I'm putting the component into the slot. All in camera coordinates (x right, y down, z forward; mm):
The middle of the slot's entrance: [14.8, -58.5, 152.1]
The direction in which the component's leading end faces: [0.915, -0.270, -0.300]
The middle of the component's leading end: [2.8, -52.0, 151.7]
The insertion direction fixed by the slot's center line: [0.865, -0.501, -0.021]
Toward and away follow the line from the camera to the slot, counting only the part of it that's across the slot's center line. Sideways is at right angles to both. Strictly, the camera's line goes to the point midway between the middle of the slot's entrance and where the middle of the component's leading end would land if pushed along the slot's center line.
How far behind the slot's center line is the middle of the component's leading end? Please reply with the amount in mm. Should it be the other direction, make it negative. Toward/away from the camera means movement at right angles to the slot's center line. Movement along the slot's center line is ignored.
-0.6
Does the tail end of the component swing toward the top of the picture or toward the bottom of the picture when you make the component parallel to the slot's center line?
down
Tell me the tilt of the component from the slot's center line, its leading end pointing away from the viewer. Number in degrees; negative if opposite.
-20
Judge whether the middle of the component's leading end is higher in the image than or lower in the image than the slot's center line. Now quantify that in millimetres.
0.5 mm higher
